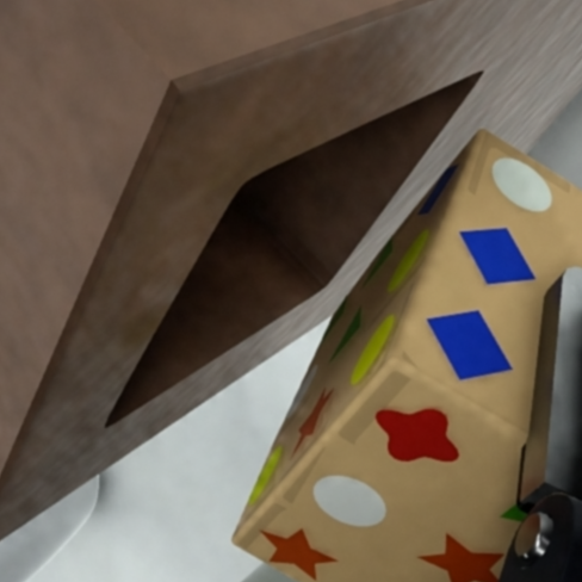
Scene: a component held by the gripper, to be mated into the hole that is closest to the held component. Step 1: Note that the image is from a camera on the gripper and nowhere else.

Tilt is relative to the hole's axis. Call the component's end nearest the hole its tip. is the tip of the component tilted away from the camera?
no
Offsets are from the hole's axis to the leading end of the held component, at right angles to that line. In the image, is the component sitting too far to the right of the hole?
No
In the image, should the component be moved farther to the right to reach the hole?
Yes
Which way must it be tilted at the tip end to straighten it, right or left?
right
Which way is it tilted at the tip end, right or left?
left
